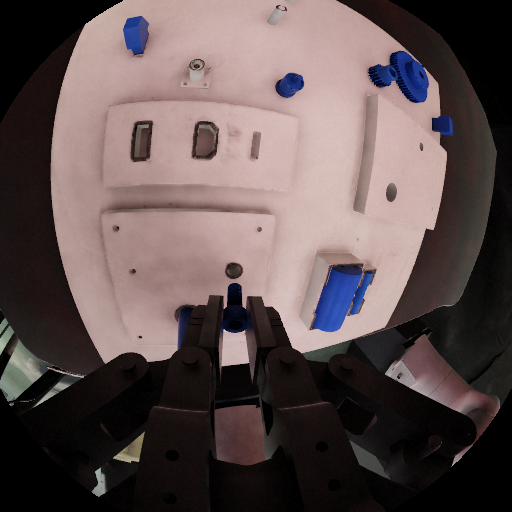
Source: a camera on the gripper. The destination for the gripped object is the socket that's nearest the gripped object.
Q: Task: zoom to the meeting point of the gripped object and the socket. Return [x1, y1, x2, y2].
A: [190, 260, 290, 360]
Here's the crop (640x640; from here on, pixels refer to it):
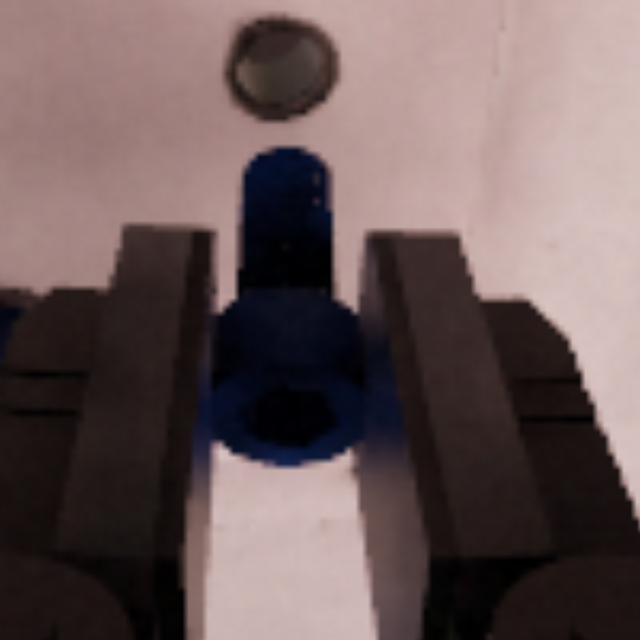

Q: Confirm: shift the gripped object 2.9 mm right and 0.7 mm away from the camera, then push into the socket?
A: No. Swing the gripped object's tail end 12 degrees right and 4 degrees toward the camera, pivoting on its leading end. Then make that move, and guide it straight in.

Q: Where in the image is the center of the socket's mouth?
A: (280, 69)

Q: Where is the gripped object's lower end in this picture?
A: (285, 177)

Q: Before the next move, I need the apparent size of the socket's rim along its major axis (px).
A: 84 px

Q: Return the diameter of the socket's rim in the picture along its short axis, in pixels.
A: 73 px

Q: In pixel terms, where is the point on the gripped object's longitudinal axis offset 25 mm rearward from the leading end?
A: (287, 388)

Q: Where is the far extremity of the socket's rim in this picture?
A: (291, 103)

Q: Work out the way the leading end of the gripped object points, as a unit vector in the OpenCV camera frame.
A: [-0.09, -0.51, 0.85]

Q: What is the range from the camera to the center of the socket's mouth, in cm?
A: 13.3 cm

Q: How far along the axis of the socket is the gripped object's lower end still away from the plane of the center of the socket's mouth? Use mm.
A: 20.3 mm

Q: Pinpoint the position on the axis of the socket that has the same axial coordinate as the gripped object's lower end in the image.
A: (318, 173)

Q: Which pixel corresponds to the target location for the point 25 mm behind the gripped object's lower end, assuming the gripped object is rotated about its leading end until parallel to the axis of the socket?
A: (346, 357)

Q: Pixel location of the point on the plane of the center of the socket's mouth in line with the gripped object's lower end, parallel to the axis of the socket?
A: (251, 72)

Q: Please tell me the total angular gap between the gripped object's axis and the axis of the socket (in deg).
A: 12 degrees
